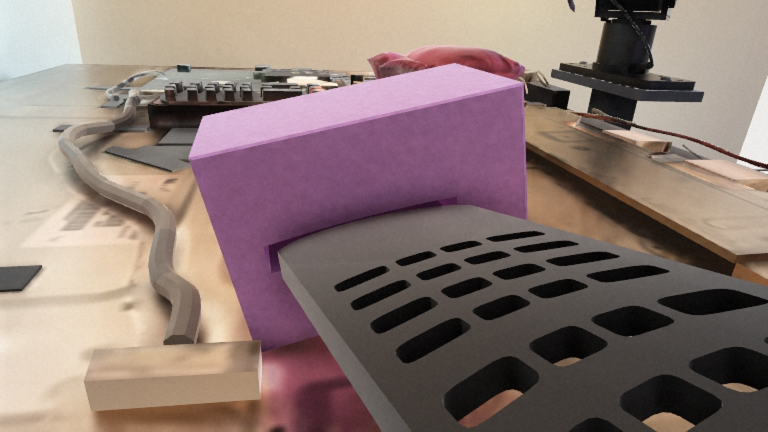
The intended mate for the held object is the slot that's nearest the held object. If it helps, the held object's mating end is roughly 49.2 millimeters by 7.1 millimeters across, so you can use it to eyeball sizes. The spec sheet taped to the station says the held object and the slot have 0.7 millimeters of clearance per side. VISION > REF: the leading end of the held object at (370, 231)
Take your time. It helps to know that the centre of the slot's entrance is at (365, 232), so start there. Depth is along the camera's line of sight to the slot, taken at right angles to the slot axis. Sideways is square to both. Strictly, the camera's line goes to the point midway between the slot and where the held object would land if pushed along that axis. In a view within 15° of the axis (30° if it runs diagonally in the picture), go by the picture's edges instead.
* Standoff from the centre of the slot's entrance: 2.3 mm
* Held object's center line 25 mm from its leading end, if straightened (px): (399, 282)
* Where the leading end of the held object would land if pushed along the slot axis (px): (368, 227)
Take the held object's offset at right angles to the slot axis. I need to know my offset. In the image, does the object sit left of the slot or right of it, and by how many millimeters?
Right of it, 1.3 mm
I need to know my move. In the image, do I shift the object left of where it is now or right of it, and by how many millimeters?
Left of it, 1.3 mm
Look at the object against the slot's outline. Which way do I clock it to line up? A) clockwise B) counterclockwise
B
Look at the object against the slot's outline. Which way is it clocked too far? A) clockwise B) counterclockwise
A
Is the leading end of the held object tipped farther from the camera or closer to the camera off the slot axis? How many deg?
8° farther
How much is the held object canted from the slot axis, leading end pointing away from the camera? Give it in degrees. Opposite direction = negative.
8
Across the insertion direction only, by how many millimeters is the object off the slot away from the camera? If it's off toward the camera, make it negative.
-0.8 mm
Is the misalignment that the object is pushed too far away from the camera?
No
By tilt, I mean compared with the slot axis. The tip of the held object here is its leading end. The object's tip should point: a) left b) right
b
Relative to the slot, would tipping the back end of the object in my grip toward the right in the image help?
No
